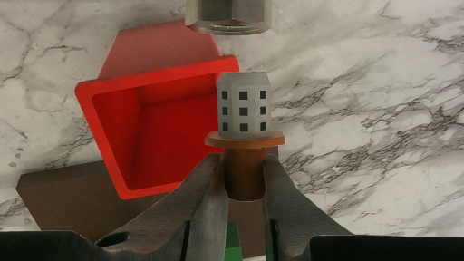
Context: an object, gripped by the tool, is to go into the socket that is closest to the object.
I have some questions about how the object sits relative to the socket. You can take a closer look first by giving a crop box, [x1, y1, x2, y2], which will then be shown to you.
[150, 1, 410, 261]
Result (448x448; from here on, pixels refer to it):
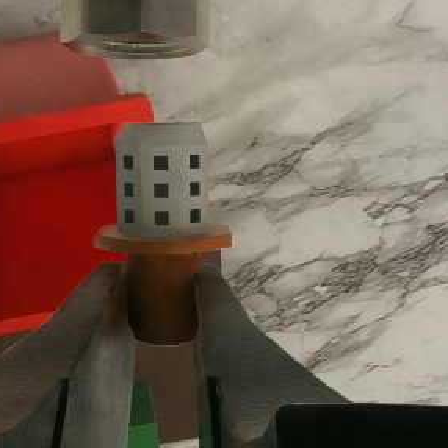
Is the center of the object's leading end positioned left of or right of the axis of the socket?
right
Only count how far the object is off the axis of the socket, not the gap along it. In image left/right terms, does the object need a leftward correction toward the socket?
Yes
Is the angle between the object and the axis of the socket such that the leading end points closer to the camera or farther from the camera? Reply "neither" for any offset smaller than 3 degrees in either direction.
closer
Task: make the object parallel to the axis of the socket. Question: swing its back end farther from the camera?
no
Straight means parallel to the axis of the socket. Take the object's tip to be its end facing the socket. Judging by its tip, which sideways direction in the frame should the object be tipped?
Right
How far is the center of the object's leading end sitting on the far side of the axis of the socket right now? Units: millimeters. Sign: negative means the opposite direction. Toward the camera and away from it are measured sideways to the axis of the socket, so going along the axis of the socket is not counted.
0.2
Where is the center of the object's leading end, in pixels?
(162, 122)
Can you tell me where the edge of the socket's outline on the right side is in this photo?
(186, 50)
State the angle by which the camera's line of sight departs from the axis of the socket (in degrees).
81
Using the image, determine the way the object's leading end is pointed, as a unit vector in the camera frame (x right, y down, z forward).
[-0.02, -0.99, -0.15]
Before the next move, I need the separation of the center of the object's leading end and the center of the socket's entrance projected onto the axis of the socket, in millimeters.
13.4
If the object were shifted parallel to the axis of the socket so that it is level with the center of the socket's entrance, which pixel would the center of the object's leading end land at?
(163, 50)
